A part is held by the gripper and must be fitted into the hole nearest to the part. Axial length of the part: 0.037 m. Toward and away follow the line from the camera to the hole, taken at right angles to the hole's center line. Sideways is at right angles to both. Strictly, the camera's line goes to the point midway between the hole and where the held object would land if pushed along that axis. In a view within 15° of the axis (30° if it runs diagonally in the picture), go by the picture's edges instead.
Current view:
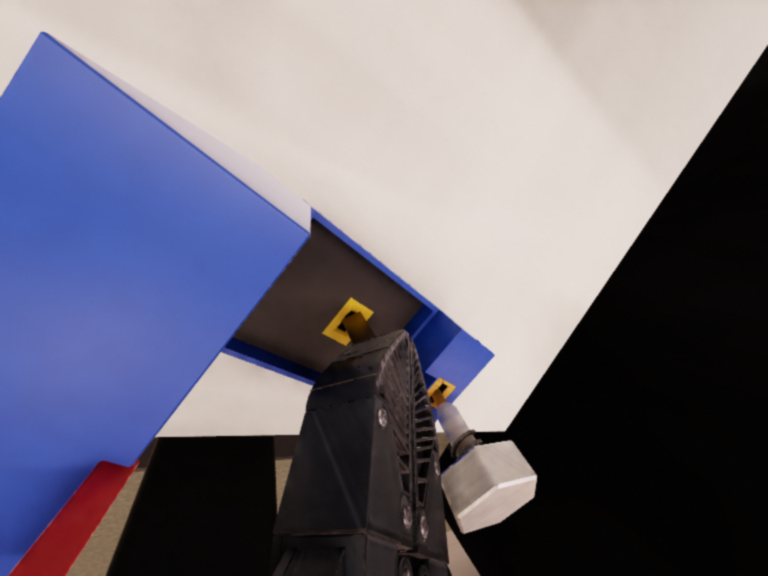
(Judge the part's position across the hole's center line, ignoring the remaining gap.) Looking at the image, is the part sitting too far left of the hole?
No
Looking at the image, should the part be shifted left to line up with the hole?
Yes
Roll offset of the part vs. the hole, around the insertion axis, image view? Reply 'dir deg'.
cw 30.7
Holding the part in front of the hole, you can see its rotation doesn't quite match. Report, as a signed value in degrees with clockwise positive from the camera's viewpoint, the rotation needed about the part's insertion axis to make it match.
-30.7 degrees
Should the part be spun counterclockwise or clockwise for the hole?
Counterclockwise
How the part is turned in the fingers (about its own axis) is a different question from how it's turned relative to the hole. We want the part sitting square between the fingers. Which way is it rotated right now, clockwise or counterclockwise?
Right now it's rotated clockwise, by 14.4°.
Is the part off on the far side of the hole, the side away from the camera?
No
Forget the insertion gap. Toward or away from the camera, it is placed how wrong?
Too much toward the camera
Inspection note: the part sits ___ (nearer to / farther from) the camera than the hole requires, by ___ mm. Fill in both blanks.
Nearer to, 1.9 mm
